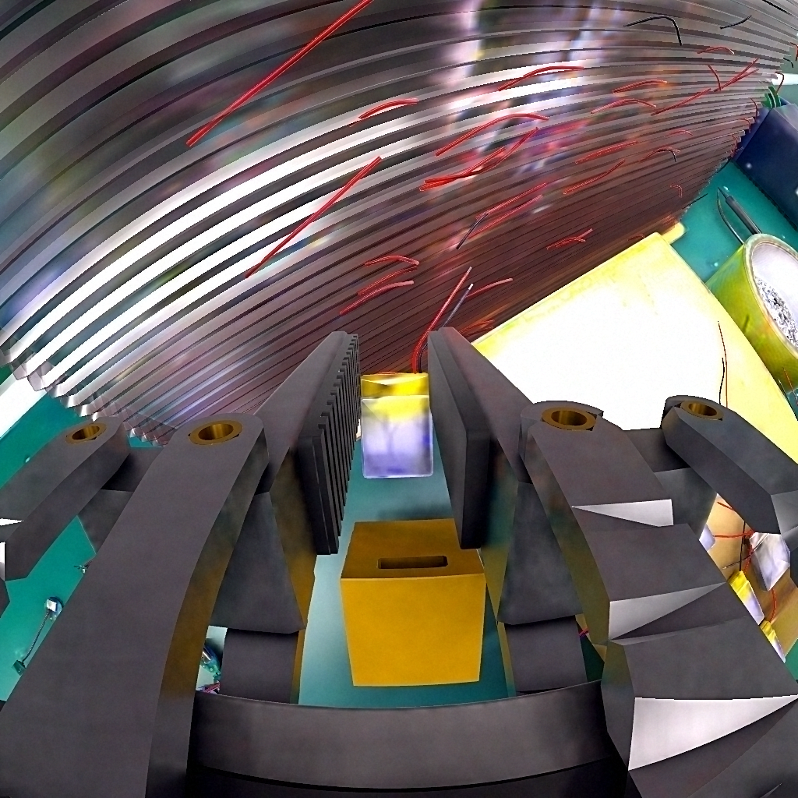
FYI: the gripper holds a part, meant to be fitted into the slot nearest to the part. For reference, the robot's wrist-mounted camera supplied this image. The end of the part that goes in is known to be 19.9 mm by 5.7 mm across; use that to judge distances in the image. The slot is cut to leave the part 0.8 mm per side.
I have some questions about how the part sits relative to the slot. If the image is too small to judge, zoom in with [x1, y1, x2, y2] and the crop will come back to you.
[190, 170, 680, 660]
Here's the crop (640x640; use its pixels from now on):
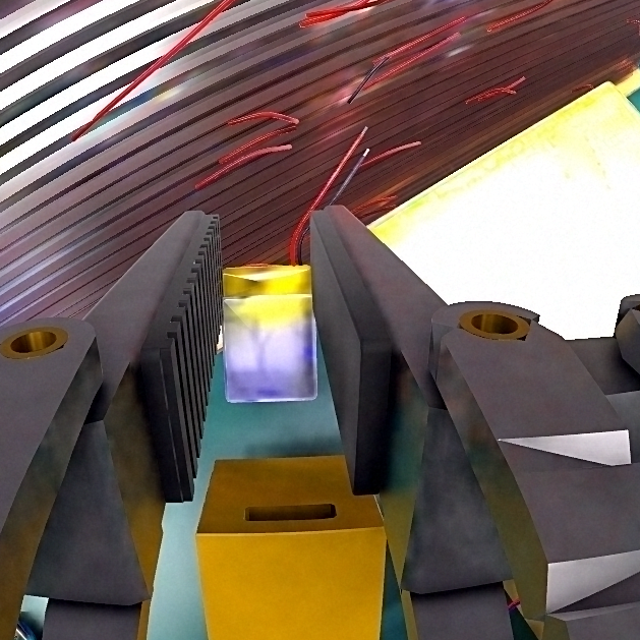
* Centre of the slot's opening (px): (290, 512)
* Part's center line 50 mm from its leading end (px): (262, 168)
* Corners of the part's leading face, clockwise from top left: (228, 396), (316, 393), (317, 400), (225, 403)
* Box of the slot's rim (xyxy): [243, 503, 337, 521]
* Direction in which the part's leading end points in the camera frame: [0.04, 0.99, 0.11]
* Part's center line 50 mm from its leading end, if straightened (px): (262, 168)
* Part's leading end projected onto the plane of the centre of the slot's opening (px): (276, 510)
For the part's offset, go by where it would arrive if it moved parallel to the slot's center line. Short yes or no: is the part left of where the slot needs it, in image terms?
Yes
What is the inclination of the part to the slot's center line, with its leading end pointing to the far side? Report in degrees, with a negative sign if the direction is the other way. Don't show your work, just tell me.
0
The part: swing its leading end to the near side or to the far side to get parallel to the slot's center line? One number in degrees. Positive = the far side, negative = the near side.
0
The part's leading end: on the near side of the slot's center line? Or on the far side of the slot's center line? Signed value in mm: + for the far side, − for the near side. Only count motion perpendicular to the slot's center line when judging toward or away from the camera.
1.6
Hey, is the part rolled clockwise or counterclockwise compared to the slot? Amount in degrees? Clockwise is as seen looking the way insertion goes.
Clockwise, 1 degree
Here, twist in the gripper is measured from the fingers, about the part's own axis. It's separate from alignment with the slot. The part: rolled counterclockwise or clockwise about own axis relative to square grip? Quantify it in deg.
Clockwise, 2 degrees
